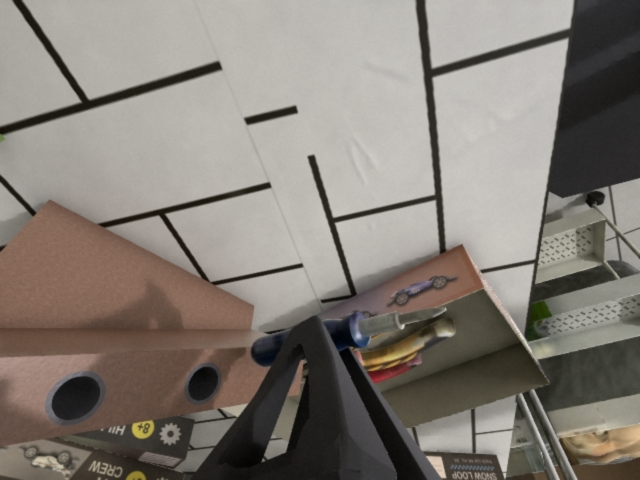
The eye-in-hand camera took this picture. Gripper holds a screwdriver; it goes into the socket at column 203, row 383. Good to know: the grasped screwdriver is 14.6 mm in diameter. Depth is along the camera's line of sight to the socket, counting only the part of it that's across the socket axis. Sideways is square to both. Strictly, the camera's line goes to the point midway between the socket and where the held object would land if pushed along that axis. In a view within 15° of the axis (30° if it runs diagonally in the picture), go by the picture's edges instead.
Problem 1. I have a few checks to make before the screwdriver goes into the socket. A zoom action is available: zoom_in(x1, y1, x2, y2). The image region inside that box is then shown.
zoom_in(150, 260, 330, 440)
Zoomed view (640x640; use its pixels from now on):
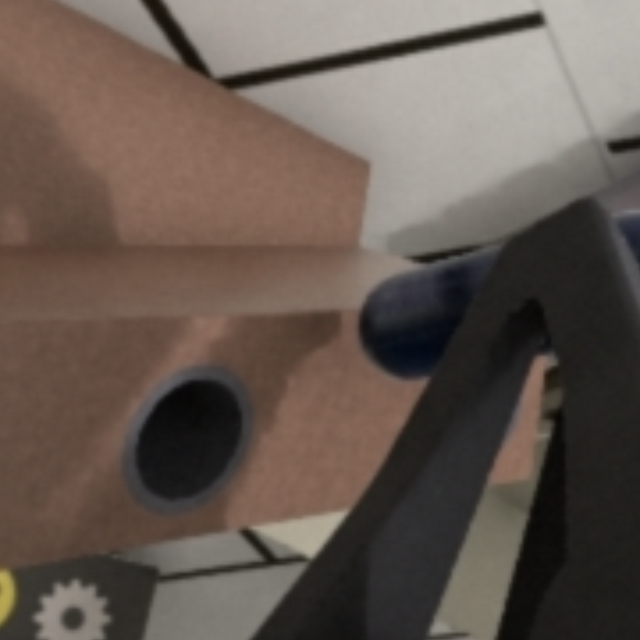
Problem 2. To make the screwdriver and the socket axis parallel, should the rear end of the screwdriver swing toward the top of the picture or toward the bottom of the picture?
Down
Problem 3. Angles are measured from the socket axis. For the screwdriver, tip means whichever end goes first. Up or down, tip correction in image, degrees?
Up 18.7°
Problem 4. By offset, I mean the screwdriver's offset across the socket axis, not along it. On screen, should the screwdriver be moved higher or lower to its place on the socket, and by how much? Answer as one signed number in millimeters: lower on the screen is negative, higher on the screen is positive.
-22.3 mm
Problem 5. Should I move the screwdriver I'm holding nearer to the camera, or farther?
I should move it nearer.
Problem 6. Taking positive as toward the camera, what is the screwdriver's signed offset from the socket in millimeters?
-10.4 mm
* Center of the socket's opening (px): (190, 438)
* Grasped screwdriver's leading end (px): (383, 331)
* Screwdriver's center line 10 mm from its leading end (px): (430, 320)
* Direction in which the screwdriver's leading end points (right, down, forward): [-0.73, 0.33, 0.60]
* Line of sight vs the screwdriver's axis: 39.4 degrees
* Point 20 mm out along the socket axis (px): (274, 482)
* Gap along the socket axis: 1.56 cm
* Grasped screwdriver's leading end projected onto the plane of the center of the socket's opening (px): (316, 308)
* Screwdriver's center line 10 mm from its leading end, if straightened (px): (430, 348)
